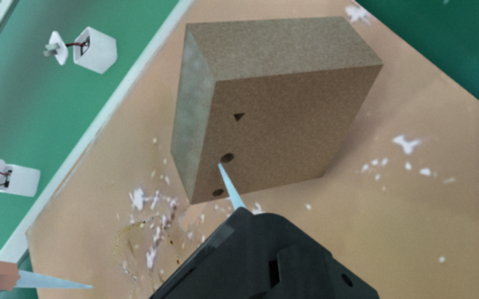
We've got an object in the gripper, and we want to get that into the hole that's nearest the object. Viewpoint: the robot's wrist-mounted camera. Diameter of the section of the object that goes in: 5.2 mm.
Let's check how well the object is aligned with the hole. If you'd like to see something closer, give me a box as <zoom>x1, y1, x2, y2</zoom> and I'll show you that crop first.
<zoom>170, 120, 270, 220</zoom>
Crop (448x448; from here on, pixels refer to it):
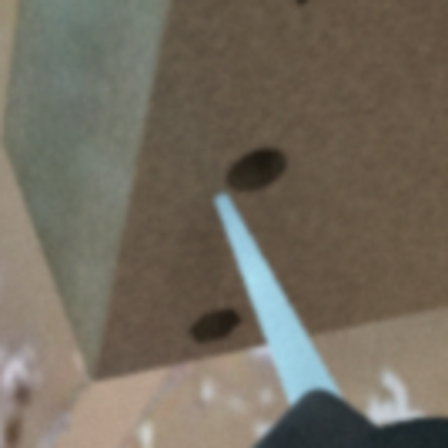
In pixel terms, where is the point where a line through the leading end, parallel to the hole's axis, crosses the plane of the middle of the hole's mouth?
[218, 190]
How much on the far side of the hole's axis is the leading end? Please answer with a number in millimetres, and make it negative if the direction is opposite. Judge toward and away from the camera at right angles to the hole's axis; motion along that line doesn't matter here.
0
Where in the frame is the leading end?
[221, 198]
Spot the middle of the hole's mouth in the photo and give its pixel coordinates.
[256, 170]
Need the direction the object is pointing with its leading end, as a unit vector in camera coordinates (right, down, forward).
[-0.35, -0.66, 0.67]
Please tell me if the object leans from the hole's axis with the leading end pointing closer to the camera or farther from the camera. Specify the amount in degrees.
Farther, 7.1°
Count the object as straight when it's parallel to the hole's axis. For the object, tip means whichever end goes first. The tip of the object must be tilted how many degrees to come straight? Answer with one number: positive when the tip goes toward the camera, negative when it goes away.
+7.1°
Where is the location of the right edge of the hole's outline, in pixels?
[286, 156]
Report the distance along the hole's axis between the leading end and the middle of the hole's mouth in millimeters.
1 mm
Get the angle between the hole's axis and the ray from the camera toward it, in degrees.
55.5°
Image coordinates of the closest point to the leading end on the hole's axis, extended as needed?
[260, 178]
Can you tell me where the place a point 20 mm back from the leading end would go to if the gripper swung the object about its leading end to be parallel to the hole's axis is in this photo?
[291, 355]
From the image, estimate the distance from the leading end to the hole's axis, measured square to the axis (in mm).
4 mm
